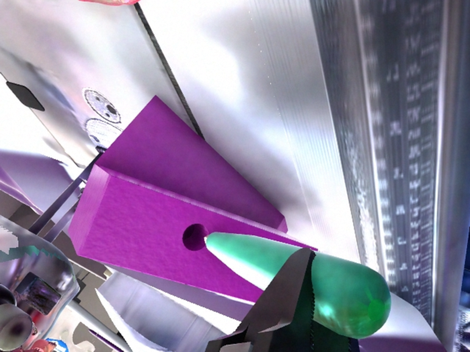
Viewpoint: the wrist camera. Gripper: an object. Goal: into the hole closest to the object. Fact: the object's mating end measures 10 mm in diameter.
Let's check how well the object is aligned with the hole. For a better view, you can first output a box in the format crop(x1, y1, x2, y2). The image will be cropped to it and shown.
crop(160, 190, 260, 290)
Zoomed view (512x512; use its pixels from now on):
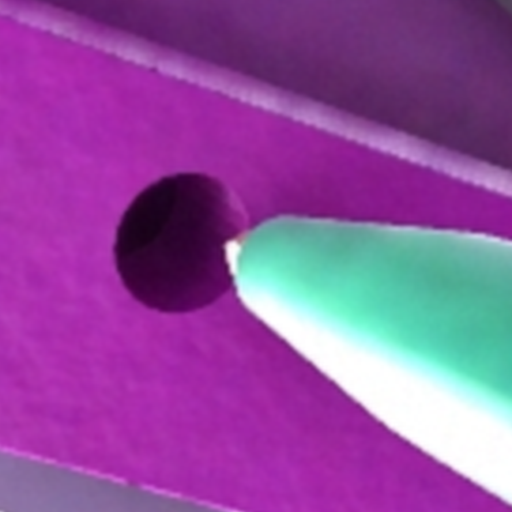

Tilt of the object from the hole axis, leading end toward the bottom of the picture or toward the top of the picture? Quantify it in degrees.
down, 4°

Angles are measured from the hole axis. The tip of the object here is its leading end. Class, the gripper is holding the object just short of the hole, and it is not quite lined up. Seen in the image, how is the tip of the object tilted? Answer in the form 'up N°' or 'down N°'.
down 4°

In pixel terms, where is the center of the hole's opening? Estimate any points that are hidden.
(183, 243)

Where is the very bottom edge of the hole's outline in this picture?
(184, 313)

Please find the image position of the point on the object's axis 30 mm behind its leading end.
(411, 322)

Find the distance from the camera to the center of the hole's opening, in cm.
19.6 cm

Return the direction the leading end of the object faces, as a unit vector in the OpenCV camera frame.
[-0.47, -0.06, 0.88]

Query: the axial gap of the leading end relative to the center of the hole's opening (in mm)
2 mm

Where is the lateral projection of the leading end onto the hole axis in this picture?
(193, 250)

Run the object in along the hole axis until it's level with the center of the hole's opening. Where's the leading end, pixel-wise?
(221, 239)
